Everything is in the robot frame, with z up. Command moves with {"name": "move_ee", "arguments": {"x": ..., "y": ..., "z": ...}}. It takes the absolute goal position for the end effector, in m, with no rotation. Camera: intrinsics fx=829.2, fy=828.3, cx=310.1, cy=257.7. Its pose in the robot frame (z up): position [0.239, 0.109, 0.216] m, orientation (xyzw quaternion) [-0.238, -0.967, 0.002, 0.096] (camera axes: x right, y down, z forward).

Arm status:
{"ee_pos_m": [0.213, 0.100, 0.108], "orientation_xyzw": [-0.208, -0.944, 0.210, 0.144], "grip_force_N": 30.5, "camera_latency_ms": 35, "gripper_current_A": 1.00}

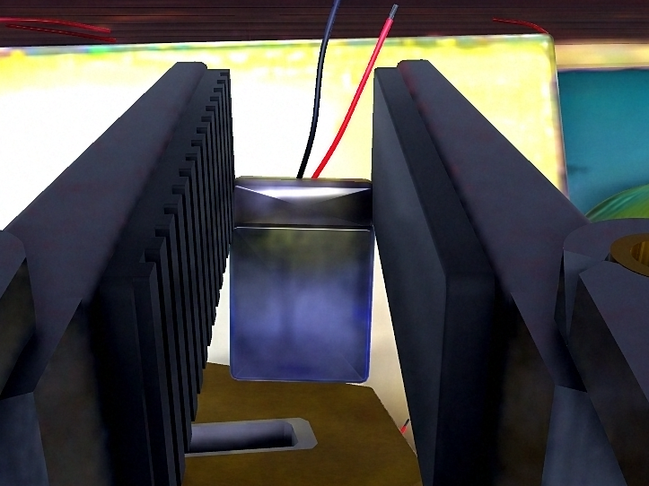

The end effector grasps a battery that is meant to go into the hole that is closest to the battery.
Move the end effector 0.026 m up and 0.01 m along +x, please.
{"name": "move_ee", "arguments": {"x": 0.223, "y": 0.100, "z": 0.134}}

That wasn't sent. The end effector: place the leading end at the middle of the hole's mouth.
{"name": "move_ee", "arguments": {"x": 0.227, "y": 0.103, "z": 0.101}}
